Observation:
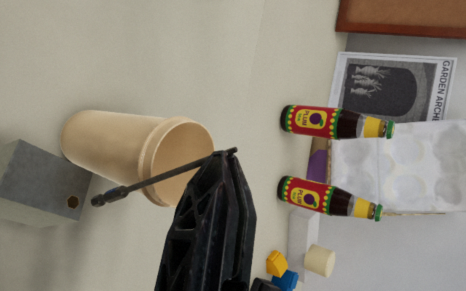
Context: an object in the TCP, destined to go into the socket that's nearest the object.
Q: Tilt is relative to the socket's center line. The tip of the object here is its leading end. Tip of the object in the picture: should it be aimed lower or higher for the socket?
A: higher
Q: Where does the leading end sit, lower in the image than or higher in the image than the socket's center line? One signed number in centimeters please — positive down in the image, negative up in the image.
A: 0.26
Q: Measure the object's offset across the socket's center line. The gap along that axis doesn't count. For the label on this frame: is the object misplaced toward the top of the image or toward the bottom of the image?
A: Bottom
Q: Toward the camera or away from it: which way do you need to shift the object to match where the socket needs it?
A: Toward
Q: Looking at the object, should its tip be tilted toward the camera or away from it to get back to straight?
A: toward
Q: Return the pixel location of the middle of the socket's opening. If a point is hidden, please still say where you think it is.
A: (73,202)
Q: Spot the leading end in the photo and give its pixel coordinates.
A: (95,202)
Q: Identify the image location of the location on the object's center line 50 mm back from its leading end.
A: (156,179)
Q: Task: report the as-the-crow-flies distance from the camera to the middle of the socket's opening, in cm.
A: 20.5 cm
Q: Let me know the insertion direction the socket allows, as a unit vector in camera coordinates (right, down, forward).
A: [-0.88, 0.22, 0.42]
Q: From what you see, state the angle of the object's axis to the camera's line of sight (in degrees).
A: 37.7°
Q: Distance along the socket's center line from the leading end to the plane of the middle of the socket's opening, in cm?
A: 1.36 cm
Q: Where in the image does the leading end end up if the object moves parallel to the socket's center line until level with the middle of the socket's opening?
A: (79,205)
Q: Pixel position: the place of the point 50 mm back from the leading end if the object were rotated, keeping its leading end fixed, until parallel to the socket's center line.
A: (160,189)
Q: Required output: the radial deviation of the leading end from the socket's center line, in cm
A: 0.48 cm
